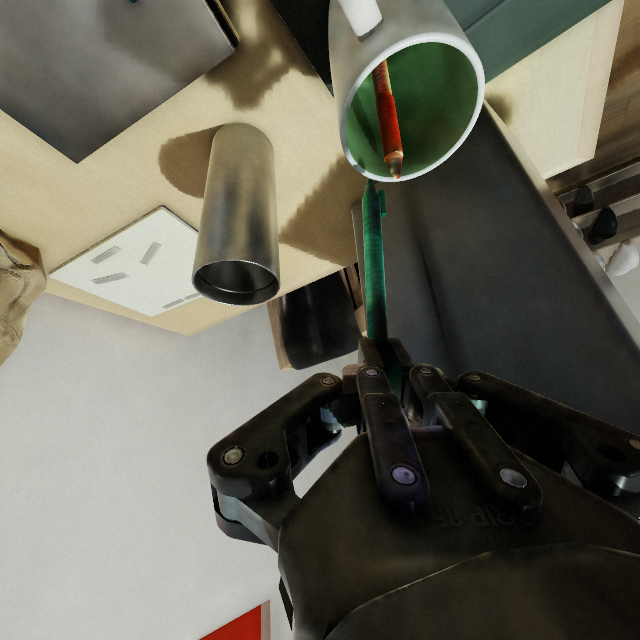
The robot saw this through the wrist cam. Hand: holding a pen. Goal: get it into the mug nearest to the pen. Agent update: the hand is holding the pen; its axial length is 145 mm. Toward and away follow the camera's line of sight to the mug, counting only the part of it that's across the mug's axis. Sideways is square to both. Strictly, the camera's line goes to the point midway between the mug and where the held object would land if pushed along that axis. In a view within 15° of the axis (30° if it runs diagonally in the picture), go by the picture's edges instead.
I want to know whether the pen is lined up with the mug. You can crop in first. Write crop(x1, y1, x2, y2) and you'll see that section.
crop(240, 0, 540, 300)
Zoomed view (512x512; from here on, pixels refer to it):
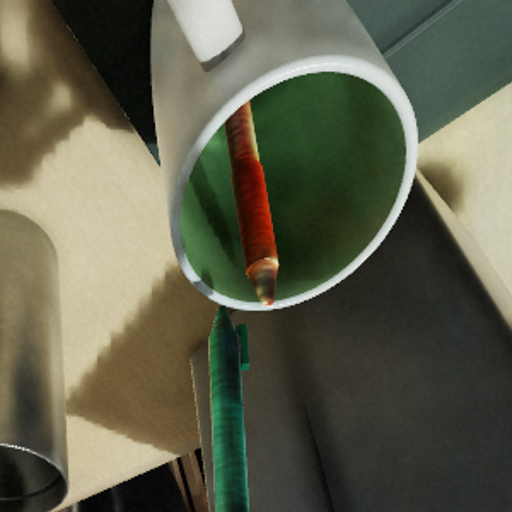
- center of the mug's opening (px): x=288, y=211
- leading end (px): x=222, y=307
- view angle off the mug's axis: 36 deg
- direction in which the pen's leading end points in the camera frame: [0.00, -0.97, 0.25]
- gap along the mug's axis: 14.7 mm
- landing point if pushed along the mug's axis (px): x=216, y=282
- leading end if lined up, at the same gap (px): x=297, y=237
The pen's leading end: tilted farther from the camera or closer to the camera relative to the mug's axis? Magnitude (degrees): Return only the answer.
8 deg closer
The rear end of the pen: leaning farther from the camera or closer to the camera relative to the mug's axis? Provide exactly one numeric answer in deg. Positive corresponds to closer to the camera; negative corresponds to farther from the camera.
-8
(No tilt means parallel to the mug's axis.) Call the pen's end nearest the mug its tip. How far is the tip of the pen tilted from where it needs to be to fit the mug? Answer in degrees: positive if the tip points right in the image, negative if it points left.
+8°
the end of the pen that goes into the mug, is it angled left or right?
right
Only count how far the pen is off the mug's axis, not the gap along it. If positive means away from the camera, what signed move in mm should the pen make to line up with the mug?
-15.3 mm
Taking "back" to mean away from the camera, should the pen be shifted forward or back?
forward
